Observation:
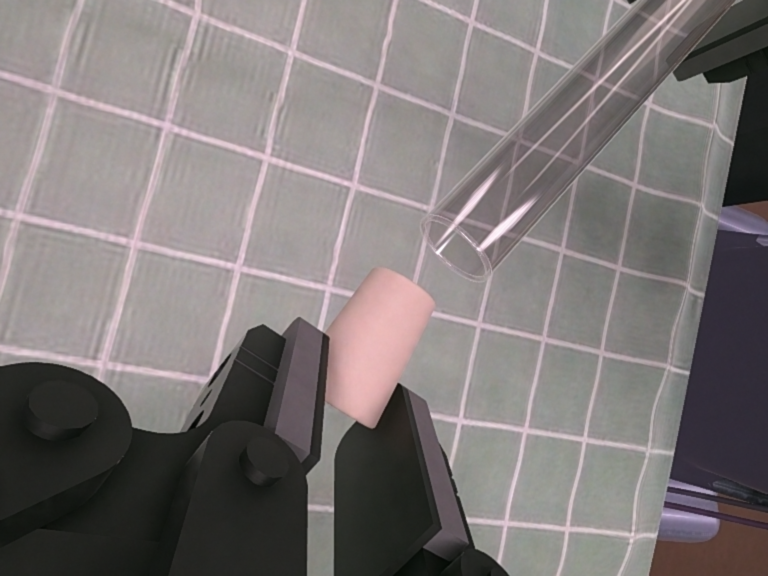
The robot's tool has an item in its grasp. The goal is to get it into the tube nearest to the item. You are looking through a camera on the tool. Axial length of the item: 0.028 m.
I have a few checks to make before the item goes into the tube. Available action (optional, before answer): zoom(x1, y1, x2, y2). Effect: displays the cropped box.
zoom(220, 130, 550, 460)
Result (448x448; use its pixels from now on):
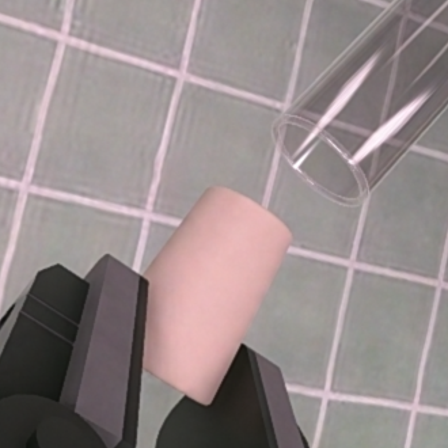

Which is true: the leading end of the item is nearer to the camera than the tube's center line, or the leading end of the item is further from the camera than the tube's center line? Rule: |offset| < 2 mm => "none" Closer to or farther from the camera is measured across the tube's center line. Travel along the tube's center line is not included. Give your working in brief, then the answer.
Leading end at [250, 212], tube at [315, 164]
Gap along the axis ≈ 14.2 mm
Pushed straight in, it lands at [310, 150]
Its miss has a component of 7.0 px nearer to the camera
Scale that way ≈ 2.43 px/mm
Offset = 7.0 / 2.43 = 2.9 mm
Answer: nearer

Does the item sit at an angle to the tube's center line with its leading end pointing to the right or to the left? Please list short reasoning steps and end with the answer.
Leading end at [250, 212]
20 mm back along its center line: [181, 325]
If it were straight, that would be at [159, 308]
The difference has a component of 27.0 px to the right
At about 6.83 px/mm, that's 27.0 / 6.83 = 4.0 mm
Its tail end leans asin(4.0 / 20) = 12° that way, so its leading end points to the left
Answer: left

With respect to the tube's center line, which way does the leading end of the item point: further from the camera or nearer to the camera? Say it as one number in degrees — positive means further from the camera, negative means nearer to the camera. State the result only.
-1
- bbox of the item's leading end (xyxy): [207, 183, 294, 240]
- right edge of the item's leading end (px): [293, 239]
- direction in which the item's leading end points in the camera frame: [0.52, -0.83, 0.22]
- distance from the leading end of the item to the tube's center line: 3.7 mm
